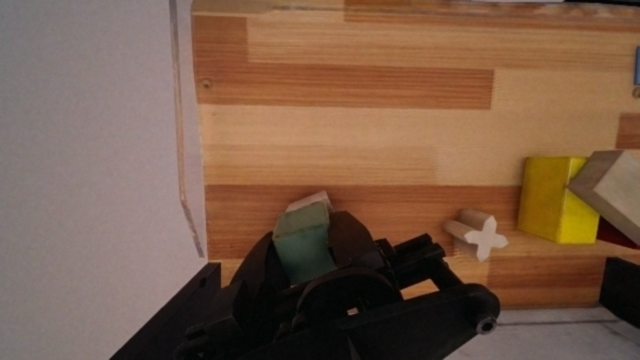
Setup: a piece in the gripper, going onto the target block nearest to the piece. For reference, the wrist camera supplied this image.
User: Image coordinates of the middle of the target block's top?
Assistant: (314, 225)
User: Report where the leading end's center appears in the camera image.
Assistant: (308, 228)
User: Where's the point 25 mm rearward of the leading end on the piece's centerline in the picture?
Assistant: (308, 251)
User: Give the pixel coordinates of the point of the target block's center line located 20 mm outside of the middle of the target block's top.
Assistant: (314, 237)
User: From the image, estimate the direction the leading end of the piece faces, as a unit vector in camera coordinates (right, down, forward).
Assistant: [-0.05, -0.24, 0.97]
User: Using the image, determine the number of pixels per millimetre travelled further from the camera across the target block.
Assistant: 1.5
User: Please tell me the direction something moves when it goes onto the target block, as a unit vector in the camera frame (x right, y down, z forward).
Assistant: [-0.04, -0.09, 0.99]
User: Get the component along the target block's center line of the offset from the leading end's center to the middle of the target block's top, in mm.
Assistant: 3.1 mm
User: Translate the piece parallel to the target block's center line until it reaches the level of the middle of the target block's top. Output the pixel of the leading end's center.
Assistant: (308, 226)
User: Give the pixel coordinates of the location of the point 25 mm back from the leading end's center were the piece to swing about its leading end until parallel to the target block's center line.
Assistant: (307, 244)
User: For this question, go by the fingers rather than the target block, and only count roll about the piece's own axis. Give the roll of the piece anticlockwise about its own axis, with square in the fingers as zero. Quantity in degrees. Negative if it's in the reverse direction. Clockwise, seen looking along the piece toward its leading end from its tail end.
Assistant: -8
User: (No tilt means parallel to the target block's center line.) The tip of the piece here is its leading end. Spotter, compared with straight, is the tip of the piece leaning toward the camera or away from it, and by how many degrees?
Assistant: Toward the camera, 9°
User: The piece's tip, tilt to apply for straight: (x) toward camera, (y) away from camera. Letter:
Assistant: y
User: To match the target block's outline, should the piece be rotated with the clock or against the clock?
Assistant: against
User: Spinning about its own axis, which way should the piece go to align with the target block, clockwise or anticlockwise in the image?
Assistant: It should go anticlockwise.
